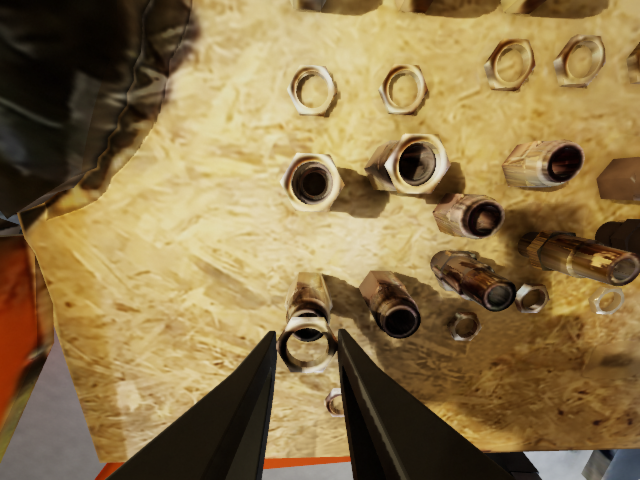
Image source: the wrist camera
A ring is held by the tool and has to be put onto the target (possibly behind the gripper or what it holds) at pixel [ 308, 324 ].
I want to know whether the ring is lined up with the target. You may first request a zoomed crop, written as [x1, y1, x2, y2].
[240, 290, 340, 390]
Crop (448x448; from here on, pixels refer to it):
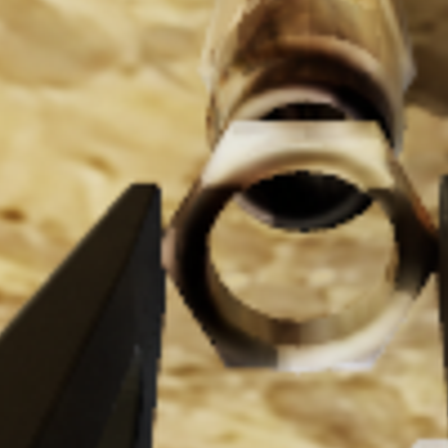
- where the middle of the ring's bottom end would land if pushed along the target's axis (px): (304, 144)

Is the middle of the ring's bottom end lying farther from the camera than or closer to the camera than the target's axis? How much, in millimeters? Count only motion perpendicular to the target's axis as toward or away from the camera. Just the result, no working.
1.6 mm closer

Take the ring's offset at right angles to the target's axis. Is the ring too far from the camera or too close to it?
Too close to the camera, by 1.6 mm.
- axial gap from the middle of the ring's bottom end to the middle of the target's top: 16.4 mm

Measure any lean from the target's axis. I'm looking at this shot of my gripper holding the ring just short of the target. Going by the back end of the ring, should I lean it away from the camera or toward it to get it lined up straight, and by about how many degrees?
Away from the camera, 5°

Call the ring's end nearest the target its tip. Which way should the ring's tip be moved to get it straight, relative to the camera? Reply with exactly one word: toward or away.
toward
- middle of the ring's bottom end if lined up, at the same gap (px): (303, 249)
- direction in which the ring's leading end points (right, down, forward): [-0.05, -0.14, 0.99]
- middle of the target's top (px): (305, 156)
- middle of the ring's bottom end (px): (301, 236)

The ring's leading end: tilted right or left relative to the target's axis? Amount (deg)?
1° left
